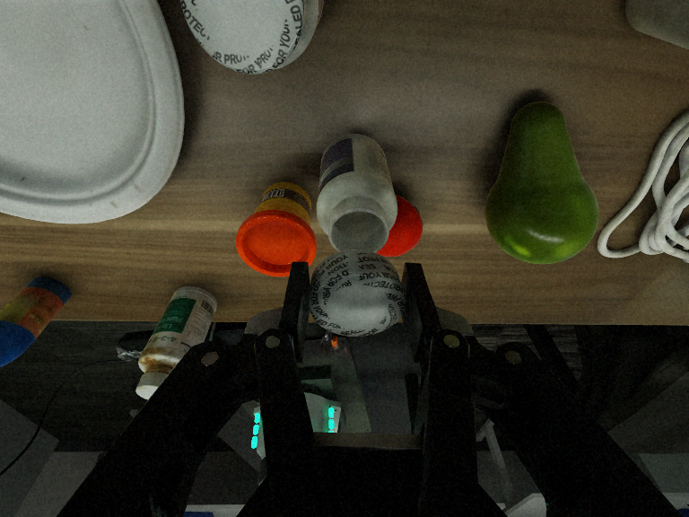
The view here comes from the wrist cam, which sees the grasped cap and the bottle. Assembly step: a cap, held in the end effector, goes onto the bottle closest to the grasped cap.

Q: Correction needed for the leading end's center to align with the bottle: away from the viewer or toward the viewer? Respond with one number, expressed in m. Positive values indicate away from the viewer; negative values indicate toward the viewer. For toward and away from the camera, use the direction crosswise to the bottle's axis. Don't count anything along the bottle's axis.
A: -0.0020
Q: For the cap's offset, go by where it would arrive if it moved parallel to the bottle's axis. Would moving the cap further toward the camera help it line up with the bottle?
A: Yes
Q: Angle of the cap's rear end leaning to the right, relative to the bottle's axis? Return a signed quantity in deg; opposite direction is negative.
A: 1.3
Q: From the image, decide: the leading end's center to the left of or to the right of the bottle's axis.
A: Left
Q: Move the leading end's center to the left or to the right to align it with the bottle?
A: Right
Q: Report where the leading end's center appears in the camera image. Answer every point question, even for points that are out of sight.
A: (354, 280)
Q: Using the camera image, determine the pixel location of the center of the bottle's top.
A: (358, 234)
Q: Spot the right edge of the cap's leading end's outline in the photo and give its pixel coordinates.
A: (396, 277)
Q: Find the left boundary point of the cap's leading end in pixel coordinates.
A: (311, 283)
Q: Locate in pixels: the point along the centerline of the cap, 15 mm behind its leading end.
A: (355, 305)
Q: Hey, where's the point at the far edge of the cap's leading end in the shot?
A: (355, 308)
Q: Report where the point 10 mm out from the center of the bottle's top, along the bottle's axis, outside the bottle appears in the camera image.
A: (359, 246)
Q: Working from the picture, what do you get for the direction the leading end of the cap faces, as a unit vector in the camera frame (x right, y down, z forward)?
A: [-0.03, -0.64, 0.76]
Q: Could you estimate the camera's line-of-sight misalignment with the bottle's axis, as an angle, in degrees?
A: 37.0 degrees
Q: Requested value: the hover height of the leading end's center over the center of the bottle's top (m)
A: 0.0312 m
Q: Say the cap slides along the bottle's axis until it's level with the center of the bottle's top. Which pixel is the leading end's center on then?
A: (352, 238)
